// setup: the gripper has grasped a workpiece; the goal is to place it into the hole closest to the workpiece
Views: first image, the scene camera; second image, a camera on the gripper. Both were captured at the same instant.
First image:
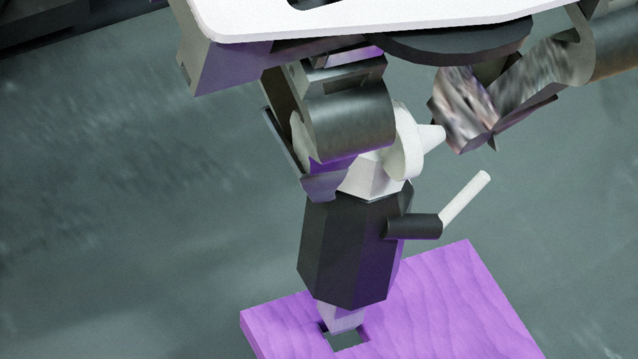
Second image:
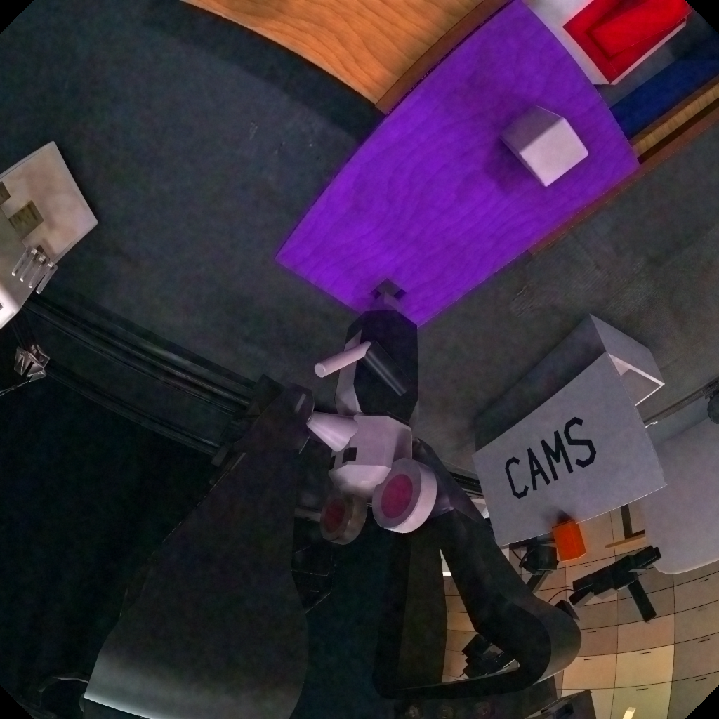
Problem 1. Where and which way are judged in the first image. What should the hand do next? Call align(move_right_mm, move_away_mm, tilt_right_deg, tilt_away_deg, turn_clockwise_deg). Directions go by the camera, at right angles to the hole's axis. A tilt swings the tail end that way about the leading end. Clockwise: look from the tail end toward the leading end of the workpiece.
align(1.8, -1.1, -4, 2, 2)

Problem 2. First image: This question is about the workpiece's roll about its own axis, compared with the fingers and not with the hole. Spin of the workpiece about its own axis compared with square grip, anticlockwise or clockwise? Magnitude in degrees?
0.5° clockwise

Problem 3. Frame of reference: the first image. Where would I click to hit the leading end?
[338, 323]

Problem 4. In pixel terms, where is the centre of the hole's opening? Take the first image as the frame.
[344, 330]

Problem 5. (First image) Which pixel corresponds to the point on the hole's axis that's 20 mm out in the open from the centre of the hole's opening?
[347, 284]

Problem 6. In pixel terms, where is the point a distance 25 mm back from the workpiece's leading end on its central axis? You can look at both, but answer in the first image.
[347, 268]

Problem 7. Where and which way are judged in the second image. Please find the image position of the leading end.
[386, 299]

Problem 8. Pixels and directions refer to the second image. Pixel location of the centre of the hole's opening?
[387, 293]

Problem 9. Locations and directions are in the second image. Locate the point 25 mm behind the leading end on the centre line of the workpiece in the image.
[383, 338]

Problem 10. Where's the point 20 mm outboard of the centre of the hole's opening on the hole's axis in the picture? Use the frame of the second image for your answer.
[384, 325]

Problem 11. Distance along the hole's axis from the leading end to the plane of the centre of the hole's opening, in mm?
2 mm

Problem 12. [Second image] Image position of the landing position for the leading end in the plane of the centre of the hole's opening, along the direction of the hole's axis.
[386, 297]

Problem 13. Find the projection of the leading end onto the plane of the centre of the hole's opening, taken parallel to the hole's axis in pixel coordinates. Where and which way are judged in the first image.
[337, 327]
